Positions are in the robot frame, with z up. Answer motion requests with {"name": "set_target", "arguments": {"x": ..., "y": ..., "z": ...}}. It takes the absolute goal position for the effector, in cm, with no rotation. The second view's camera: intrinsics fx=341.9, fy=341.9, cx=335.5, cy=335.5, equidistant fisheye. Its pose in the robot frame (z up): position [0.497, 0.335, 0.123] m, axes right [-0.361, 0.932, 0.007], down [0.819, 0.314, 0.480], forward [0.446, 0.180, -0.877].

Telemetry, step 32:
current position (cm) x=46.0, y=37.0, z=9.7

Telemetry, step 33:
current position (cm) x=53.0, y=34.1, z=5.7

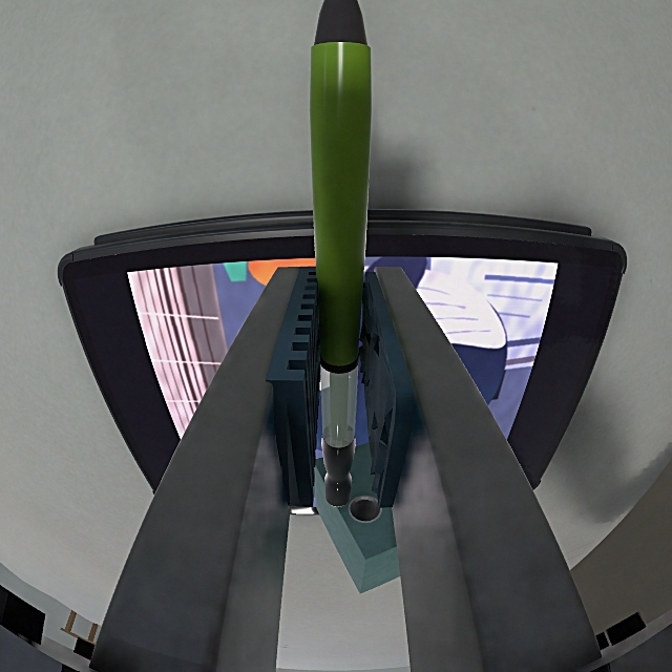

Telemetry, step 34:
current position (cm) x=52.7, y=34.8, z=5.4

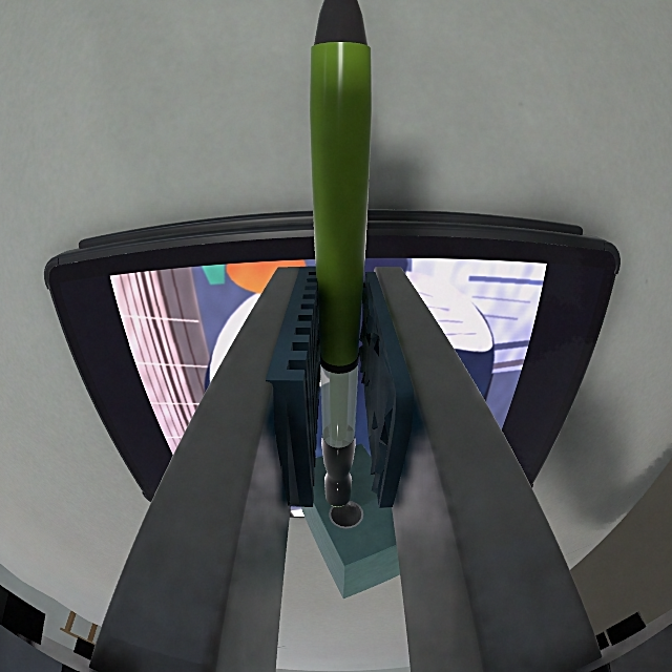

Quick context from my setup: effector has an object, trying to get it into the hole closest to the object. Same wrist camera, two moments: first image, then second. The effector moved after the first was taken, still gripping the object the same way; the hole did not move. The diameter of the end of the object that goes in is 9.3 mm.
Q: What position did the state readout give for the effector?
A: x=52.7, y=34.8, z=5.4

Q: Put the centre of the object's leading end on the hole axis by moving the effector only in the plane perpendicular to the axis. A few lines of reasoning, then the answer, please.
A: Now at x=52.7, y=34.8, z=5.4
Move by x=-0.1, y=0.3, z=0.3
x: 52.7 - 0.1 = 52.6
y: 34.8 + 0.3 = 35.1
z: 5.4 + 0.3 = 5.7
Answer: {"name": "set_target", "arguments": {"x": 52.6, "y": 35.1, "z": 5.7}}

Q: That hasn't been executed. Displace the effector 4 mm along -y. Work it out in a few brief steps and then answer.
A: Now at x=52.7, y=34.8, z=5.4
Move by x=0.0, y=-0.4, z=0.0
x: 52.7 + 0.0 = 52.7
y: 34.8 - 0.4 = 34.4
z: 5.4 + 0.0 = 5.4
Answer: {"name": "set_target", "arguments": {"x": 52.7, "y": 34.4, "z": 5.4}}

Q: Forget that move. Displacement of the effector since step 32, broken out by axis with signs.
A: x=6.7, y=-2.2, z=-4.3
